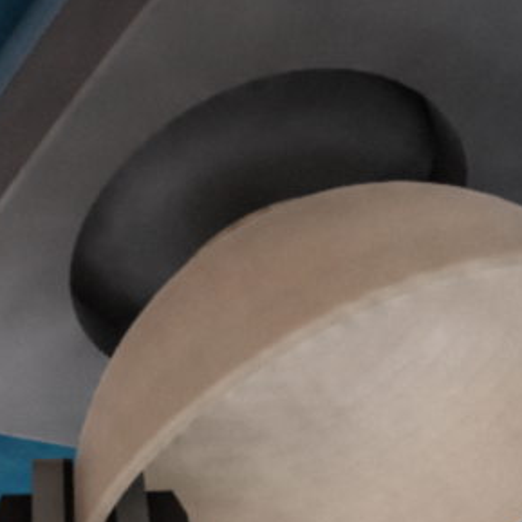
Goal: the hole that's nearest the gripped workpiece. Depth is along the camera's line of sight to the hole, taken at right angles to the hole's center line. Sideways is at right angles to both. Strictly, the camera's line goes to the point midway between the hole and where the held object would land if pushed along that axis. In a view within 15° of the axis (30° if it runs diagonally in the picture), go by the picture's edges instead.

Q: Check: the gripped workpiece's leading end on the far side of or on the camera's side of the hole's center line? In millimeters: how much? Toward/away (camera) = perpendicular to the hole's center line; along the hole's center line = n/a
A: 13.6 mm to the far side
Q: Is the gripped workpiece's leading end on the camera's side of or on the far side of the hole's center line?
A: far side
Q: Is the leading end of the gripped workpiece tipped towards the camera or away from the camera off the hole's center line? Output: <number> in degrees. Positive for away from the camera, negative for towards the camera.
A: 0
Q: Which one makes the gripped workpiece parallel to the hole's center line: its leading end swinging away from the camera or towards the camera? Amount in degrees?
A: 0 deg
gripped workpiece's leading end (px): [285, 293]
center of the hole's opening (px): [280, 244]
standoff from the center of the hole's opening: 1.0 mm
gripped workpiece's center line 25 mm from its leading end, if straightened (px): [333, 381]
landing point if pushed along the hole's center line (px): [283, 290]
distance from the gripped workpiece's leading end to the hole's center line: 14.3 mm
